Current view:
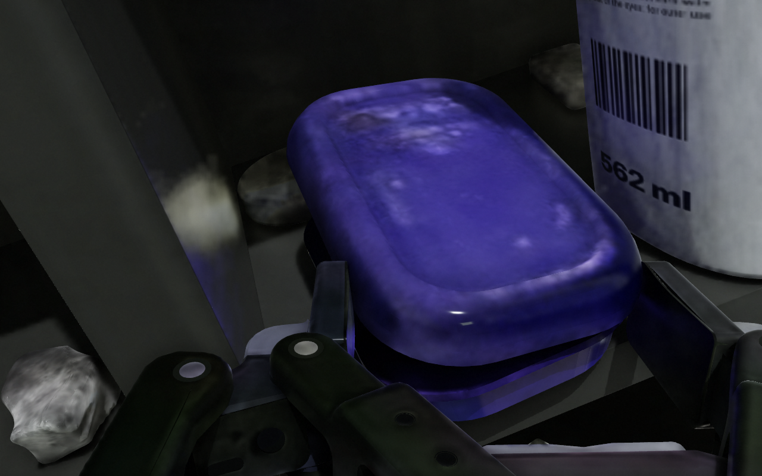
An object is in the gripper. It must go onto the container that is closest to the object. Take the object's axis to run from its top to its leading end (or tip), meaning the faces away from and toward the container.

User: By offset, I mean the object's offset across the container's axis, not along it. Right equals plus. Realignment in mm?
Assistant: -3 mm
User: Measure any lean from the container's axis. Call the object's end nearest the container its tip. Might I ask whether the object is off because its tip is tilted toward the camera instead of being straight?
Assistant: No
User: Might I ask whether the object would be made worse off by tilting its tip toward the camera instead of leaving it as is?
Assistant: No
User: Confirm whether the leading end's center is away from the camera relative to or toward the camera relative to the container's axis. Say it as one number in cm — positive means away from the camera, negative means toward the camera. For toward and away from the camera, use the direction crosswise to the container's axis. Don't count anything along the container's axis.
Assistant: -0.4
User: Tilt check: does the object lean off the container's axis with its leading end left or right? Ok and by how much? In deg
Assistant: Left, 14 degrees
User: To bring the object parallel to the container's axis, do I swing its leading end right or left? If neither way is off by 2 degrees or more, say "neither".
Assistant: Right
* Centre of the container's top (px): [443, 248]
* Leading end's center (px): [444, 201]
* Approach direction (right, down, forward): [0.24, 0.81, 0.54]
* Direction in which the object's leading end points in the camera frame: [-0.02, 0.76, 0.65]
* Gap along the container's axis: 1.8 cm
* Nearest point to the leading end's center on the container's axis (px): [431, 197]
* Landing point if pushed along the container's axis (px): [456, 253]
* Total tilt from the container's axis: 17 degrees
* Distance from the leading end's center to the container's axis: 0.5 cm
